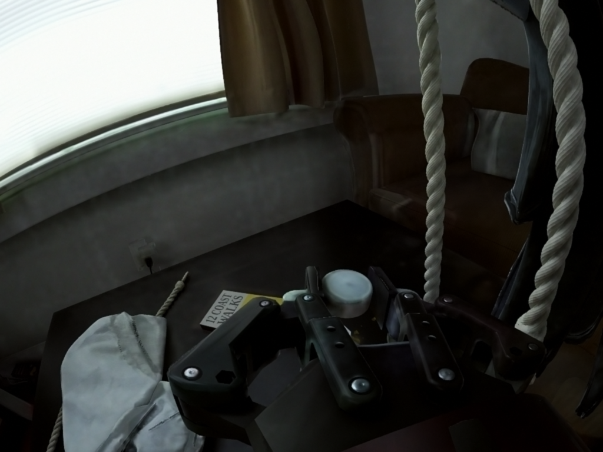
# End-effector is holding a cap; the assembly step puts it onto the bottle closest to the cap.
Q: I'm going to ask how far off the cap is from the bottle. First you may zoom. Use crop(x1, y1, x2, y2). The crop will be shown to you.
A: crop(280, 240, 390, 350)
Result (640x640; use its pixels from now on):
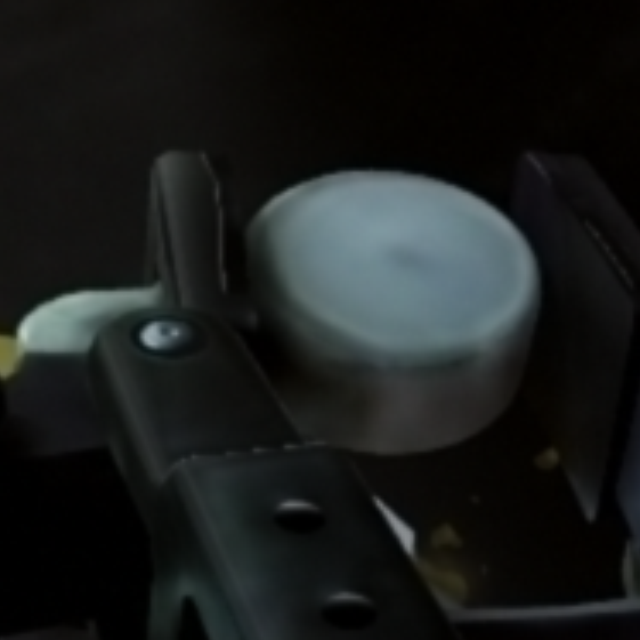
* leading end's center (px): (376, 347)
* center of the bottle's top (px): (310, 558)
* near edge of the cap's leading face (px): (388, 456)
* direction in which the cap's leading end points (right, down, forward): [-0.03, 0.87, 0.49]
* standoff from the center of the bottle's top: 35 mm
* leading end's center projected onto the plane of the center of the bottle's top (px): (387, 562)
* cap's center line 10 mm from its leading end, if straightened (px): (372, 273)
